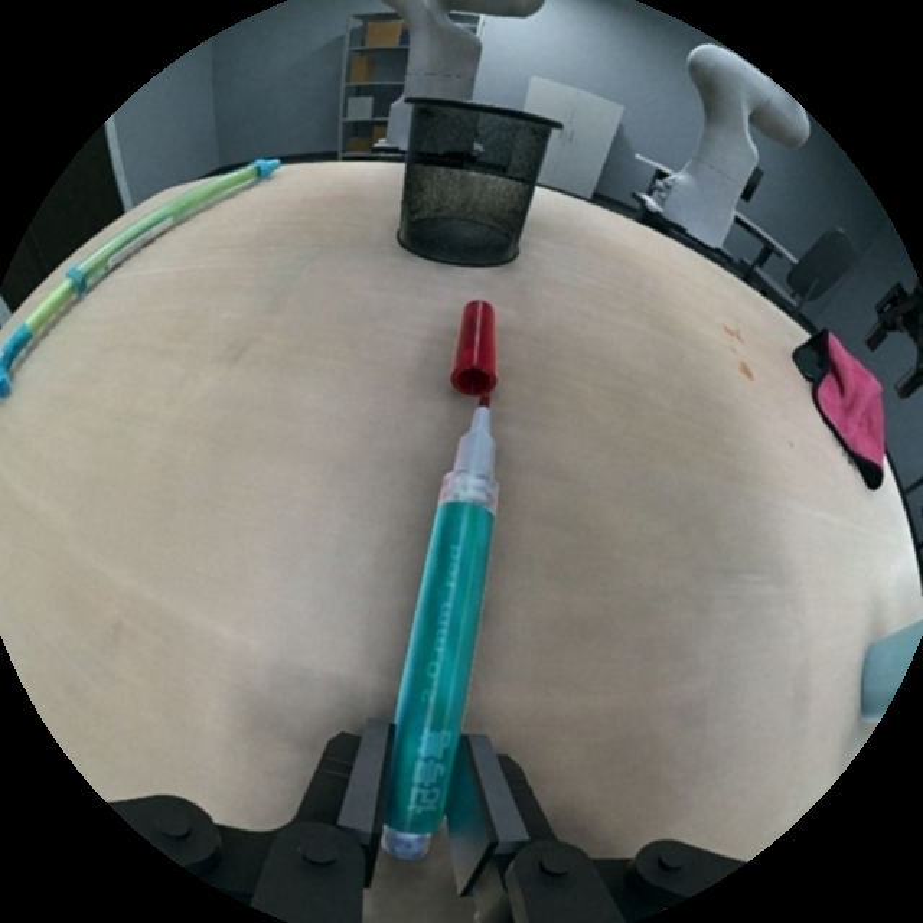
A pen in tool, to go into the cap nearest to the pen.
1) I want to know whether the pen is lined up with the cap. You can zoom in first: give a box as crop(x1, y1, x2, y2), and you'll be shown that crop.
crop(390, 310, 540, 460)
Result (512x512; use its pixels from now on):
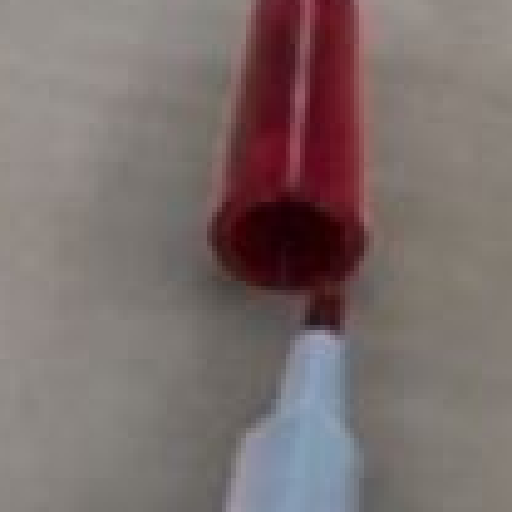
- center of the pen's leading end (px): x=328, y=294
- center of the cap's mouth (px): x=287, y=242
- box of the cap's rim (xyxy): [228, 200, 347, 282]
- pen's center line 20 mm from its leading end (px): x=302, y=455
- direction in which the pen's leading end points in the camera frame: [0.16, -0.84, 0.52]
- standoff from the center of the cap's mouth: 7 mm
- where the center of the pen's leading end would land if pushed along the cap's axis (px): x=330, y=245

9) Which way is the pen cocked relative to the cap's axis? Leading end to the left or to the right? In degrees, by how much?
right, 5°

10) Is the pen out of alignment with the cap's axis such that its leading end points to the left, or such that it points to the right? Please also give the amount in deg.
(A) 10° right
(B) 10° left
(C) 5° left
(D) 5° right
D

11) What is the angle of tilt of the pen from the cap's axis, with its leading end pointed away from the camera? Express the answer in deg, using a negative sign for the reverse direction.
1

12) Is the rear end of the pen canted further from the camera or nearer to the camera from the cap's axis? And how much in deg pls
nearer, 1°

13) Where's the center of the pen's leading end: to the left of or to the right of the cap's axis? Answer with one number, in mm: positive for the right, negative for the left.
4
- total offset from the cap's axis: 4 mm
